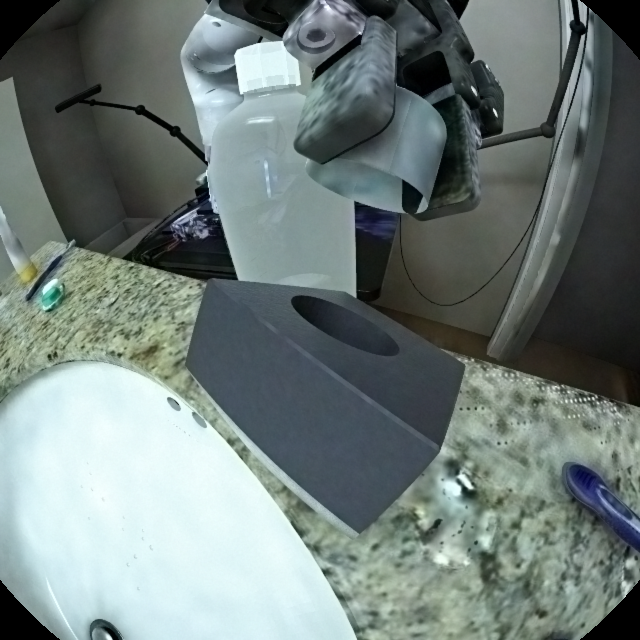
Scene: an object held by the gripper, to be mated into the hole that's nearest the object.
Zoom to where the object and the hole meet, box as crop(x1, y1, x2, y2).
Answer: crop(130, 110, 480, 460)
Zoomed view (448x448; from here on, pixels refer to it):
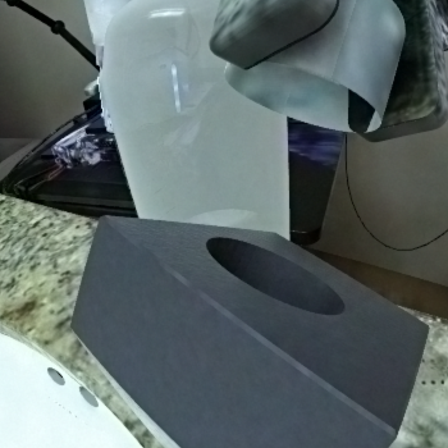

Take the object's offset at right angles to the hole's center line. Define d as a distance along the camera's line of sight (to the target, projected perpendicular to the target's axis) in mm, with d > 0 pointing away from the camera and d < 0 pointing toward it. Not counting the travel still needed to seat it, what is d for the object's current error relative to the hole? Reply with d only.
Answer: -7

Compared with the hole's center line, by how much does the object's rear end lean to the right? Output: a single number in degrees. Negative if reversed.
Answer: -6.3

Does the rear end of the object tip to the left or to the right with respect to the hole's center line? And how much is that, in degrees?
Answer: left, 6.3 degrees

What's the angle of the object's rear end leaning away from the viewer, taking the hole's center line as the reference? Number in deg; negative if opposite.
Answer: 6.1

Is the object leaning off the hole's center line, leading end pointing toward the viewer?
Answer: yes

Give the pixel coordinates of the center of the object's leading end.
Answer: (301, 100)

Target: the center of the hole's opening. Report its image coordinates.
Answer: (277, 272)

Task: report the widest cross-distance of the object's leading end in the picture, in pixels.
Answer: 165 px

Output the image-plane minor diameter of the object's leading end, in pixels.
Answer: 50 px

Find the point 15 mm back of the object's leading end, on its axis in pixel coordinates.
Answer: (323, 35)

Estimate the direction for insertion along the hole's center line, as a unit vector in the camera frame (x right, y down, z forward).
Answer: [-0.41, 0.87, 0.29]

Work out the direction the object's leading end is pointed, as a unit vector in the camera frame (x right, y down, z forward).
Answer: [-0.32, 0.93, 0.18]

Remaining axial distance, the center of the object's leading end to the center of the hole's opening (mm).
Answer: 34 mm

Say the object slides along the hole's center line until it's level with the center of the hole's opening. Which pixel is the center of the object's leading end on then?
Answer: (228, 258)

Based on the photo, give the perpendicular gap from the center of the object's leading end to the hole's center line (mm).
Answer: 12 mm
